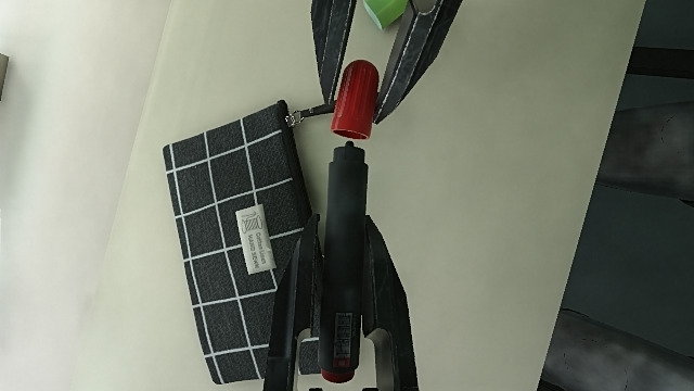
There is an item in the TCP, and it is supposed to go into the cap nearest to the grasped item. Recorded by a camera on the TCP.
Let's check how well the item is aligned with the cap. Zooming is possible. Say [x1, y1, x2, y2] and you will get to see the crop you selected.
[250, 110, 410, 270]
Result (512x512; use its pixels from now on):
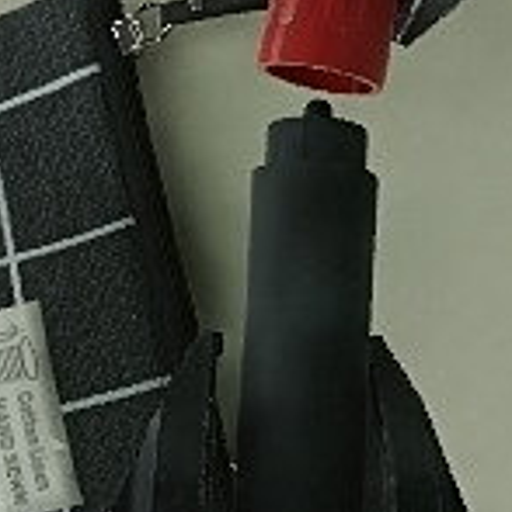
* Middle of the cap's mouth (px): [319, 79]
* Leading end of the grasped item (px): [319, 98]
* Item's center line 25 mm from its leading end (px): [310, 261]
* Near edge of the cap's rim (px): [321, 68]
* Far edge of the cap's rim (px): [317, 89]
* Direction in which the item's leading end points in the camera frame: [0.05, -0.99, 0.14]
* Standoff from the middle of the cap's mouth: 2.8 mm
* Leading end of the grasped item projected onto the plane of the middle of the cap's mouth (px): [322, 80]
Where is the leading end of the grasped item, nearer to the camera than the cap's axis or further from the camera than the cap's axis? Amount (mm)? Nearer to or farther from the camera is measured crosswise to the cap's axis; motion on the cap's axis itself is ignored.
Hard to tell from this view: somewhere between 9.0 mm nearer and 3.0 mm further. A closer look or another angle would help.
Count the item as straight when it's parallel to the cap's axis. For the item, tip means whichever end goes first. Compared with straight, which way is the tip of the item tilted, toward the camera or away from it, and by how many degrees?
Away from the camera, 10°
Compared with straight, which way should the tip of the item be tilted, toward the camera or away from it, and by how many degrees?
Toward the camera, 10°
